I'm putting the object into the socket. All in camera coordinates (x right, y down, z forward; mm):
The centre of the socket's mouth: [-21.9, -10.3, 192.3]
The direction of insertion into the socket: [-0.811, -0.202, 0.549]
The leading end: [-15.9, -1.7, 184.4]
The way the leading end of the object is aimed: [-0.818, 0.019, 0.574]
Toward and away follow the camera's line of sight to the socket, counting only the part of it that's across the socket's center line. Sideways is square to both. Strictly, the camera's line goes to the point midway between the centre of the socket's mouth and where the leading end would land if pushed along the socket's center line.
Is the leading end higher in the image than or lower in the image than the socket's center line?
lower

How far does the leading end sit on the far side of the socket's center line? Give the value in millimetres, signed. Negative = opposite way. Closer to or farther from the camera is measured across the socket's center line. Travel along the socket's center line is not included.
-2.3

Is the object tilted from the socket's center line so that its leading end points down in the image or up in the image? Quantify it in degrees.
down, 12°

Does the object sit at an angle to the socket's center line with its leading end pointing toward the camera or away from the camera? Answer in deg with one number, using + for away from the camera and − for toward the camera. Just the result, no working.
3
